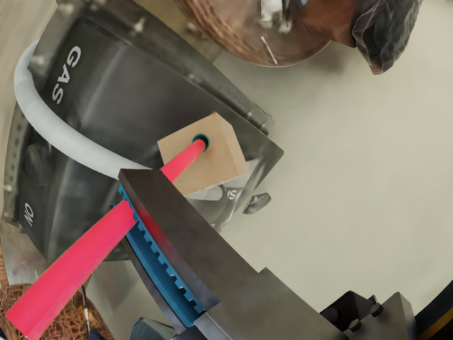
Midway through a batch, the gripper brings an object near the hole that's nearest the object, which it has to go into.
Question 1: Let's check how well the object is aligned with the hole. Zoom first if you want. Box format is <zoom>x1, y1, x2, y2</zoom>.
<zoom>130, 100, 230, 200</zoom>
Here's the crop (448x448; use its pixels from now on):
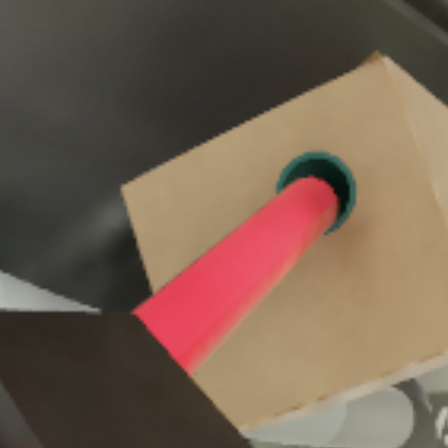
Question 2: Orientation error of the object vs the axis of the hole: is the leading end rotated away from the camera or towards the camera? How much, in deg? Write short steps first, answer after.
Leading end at (309, 206)
50 mm back along its center line: (209, 295)
If it were straight, that would be at (151, 163)
The difference has a component of 79.0 px towards the camera
At about 7.14 px/mm, that's 79.0 / 7.14 = 11.1 mm
Its back end leans asin(11.1 / 50) = 13° that way, so its leading end points away from the camera
So: 13 degrees away
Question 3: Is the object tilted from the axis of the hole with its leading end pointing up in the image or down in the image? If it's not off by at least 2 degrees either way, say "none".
up
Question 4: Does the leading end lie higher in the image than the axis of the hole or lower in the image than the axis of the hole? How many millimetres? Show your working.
Leading end at (309, 206), hole at (315, 193)
Gap along the axis ≈ 4.1 mm
Pushed straight in, it lands at (318, 208)
Its miss has a component of 13.1 px down in the image
Scale that way ≈ 5.78 px/mm
Offset = 13.1 / 5.78 = 2.3 mm
So: 2.3 mm lower
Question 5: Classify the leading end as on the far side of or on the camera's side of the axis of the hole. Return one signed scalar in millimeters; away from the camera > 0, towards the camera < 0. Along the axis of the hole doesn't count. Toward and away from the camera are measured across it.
-1.5
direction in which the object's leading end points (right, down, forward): [0.12, -0.32, 0.94]
